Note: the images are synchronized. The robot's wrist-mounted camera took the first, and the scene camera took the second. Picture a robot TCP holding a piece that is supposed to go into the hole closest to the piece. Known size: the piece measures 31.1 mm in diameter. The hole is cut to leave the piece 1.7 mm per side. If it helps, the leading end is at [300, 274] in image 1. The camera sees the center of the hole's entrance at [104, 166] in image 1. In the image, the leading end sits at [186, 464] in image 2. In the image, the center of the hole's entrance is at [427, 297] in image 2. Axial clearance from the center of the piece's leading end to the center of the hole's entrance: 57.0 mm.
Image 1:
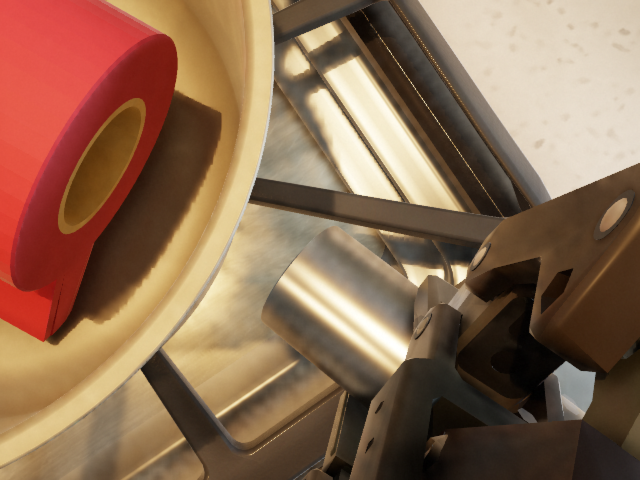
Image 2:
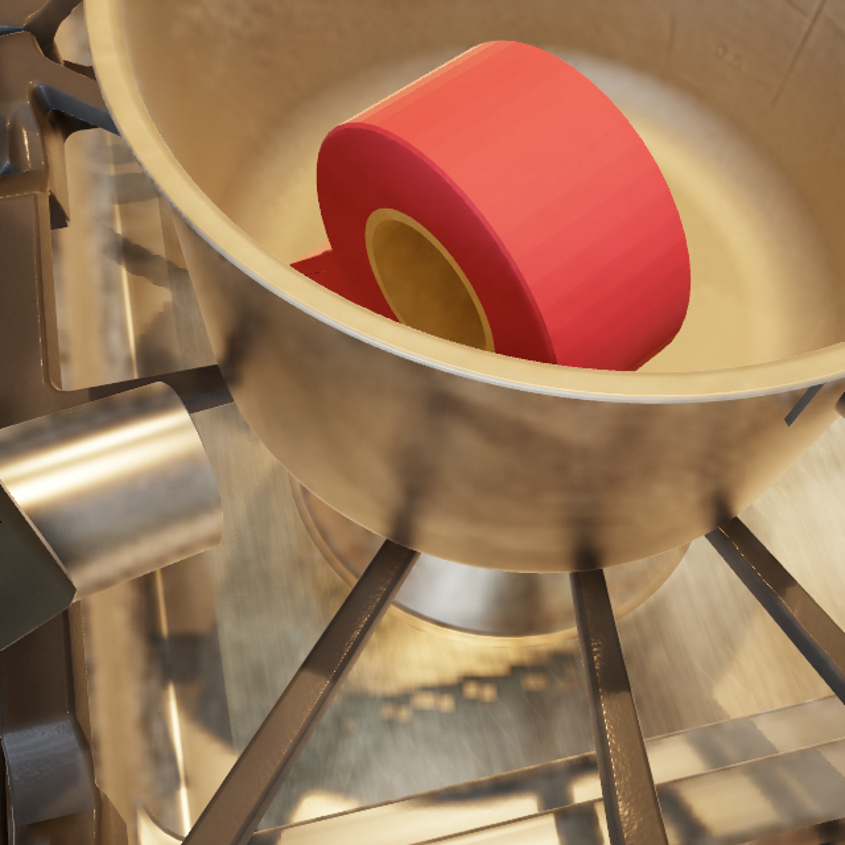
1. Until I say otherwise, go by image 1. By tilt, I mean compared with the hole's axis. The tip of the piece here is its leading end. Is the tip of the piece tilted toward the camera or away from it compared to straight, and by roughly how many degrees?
Away from the camera, 14.5°
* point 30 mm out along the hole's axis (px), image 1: [207, 224]
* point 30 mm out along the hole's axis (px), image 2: [305, 379]
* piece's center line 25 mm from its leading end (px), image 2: [46, 513]
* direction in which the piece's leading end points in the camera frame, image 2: [0.83, -0.31, 0.46]
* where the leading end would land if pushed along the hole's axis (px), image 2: [428, 299]
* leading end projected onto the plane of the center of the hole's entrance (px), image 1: [105, 165]

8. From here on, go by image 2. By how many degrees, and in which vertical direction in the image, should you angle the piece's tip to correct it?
15.0° up
